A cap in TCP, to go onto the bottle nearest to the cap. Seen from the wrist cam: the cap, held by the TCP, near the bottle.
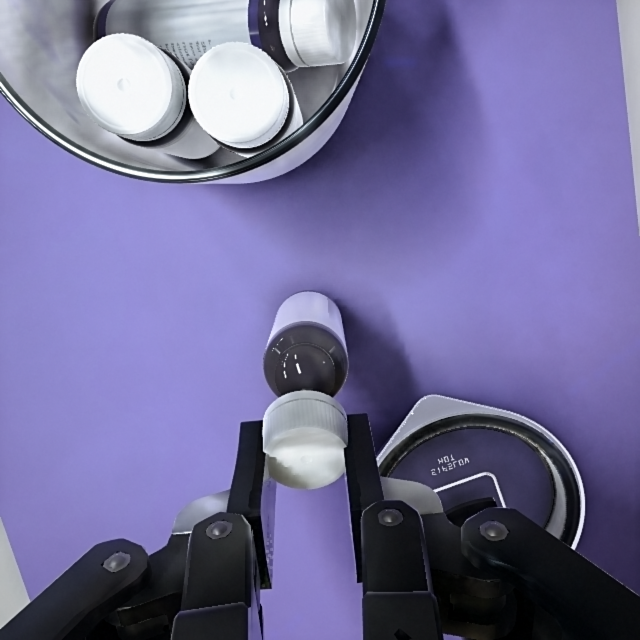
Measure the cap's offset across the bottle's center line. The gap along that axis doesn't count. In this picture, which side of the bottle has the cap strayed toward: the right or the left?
It has strayed toward the right.
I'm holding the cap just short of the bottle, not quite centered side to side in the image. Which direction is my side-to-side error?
Rightward.
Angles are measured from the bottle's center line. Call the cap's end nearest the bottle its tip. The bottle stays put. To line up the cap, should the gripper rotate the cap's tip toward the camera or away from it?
Rotate the tip 20° away from the camera.
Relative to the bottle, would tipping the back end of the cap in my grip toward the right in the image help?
No
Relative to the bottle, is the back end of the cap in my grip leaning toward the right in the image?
Yes
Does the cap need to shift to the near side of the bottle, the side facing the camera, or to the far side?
near
